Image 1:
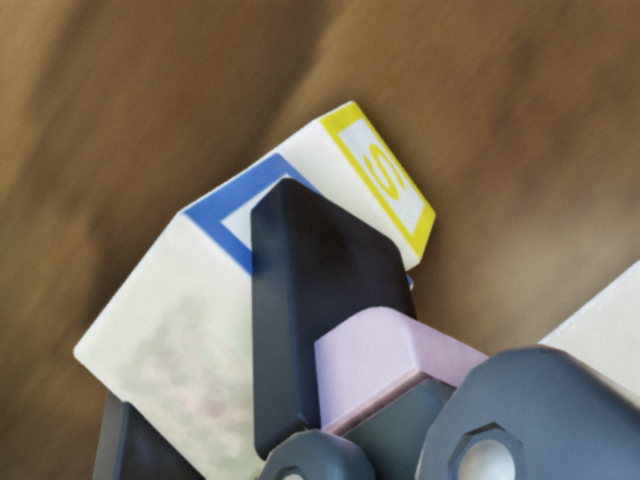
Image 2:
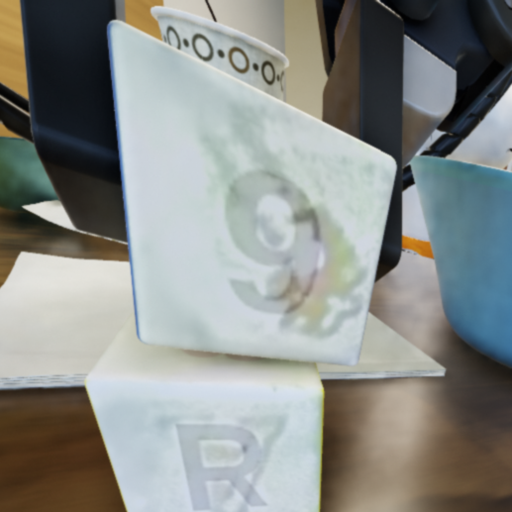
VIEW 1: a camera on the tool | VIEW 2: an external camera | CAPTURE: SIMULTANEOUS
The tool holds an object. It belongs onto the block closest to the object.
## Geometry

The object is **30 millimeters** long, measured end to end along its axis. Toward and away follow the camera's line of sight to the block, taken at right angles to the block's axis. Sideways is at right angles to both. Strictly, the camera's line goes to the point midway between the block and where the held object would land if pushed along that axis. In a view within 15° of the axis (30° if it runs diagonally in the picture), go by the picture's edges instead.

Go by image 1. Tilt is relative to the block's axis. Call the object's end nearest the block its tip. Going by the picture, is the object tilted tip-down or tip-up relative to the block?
tip-up
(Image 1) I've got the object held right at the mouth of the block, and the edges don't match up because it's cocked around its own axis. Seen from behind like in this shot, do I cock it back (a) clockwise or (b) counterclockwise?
a
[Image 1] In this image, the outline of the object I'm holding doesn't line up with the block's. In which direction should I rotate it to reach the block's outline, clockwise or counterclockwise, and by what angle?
Clockwise, 11°.
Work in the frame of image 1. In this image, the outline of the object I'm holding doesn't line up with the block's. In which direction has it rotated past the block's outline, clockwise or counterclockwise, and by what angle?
Counterclockwise, 11°.
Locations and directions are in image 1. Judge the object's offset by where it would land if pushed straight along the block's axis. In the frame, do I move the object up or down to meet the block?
up
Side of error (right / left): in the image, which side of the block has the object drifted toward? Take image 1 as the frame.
Left
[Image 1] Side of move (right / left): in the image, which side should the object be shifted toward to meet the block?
Right
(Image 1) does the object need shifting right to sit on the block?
yes
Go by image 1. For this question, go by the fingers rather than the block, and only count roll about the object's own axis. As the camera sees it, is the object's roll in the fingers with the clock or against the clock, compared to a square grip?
against the clock
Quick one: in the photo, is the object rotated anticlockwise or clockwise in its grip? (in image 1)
It's rotated anticlockwise in its grip.
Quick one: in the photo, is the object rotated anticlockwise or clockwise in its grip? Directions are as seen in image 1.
It's rotated anticlockwise in its grip.
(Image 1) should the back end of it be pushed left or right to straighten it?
right
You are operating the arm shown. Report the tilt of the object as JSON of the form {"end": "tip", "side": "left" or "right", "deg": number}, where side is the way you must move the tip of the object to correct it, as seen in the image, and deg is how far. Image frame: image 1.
{"end": "tip", "side": "left", "deg": 5}
